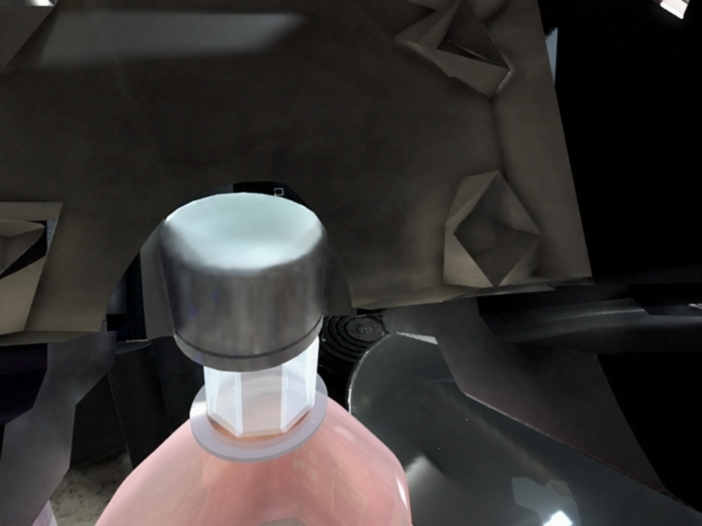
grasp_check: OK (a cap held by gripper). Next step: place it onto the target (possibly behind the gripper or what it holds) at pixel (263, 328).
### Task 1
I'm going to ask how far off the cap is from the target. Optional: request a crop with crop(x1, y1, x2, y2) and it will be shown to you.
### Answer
crop(140, 140, 420, 420)
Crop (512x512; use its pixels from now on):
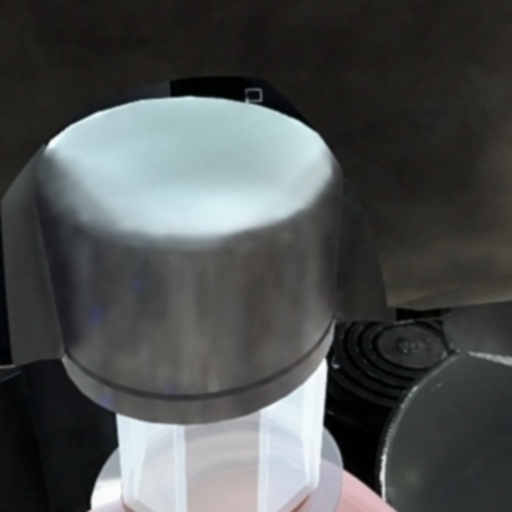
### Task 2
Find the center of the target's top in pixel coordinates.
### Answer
[226, 344]
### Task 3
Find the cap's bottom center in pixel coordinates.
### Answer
[205, 321]
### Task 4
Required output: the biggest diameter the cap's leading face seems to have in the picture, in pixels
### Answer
274 px
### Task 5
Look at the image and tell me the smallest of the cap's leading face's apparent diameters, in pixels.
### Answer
184 px
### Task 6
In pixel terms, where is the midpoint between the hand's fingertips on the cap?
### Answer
[199, 257]
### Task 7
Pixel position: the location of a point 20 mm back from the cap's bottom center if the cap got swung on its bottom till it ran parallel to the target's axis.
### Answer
[202, 167]
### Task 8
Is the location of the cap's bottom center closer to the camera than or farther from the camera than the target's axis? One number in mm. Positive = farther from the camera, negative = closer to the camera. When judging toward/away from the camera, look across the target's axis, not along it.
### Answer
-0.5
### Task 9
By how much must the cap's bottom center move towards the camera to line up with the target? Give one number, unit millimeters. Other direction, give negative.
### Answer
-0.5
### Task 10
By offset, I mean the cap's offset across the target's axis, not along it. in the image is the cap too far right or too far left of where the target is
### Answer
too far left
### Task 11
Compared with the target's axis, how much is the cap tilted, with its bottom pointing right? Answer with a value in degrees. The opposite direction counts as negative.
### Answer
0.8
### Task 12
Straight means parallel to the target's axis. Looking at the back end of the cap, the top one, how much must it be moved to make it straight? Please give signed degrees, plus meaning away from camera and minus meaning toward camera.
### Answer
+11.1°
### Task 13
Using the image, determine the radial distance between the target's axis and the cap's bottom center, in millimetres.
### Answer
2.5 mm
